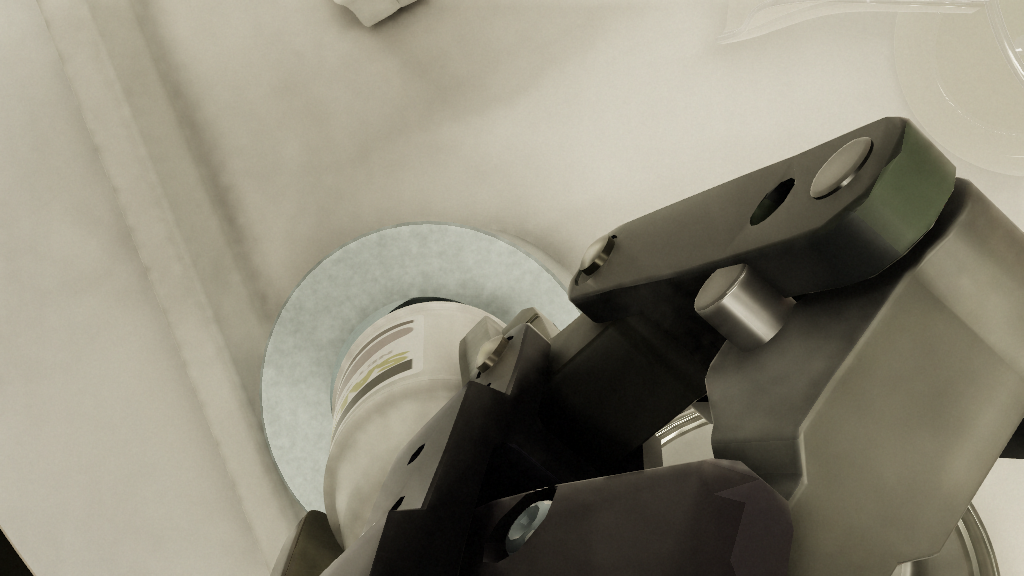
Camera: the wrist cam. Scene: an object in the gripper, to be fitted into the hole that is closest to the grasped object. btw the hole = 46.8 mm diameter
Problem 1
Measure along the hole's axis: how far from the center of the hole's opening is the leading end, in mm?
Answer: Hard to tell from nearly end-on: probably 0 to 19 mm. A side view would settle it.
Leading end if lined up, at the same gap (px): [418, 405]
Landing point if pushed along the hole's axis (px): [448, 395]
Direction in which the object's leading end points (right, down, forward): [-0.08, -0.17, 0.98]
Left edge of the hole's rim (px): [329, 396]

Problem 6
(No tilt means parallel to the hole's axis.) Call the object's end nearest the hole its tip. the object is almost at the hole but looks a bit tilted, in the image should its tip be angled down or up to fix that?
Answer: its tip should be angled down.

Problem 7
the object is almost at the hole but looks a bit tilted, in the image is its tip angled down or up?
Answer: its tip is angled up.

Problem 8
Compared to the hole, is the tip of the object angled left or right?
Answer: Left.

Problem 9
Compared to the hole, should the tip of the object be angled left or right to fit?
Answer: Right.
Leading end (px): [439, 403]
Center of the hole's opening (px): [428, 397]

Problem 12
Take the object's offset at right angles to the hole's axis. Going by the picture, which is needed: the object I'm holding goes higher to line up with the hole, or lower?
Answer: lower

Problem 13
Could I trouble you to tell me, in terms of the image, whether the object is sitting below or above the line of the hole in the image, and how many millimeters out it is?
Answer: Above, 0.6 mm

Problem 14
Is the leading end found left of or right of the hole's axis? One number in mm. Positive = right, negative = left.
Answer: 4.7

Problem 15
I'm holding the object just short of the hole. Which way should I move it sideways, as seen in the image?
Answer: Left.
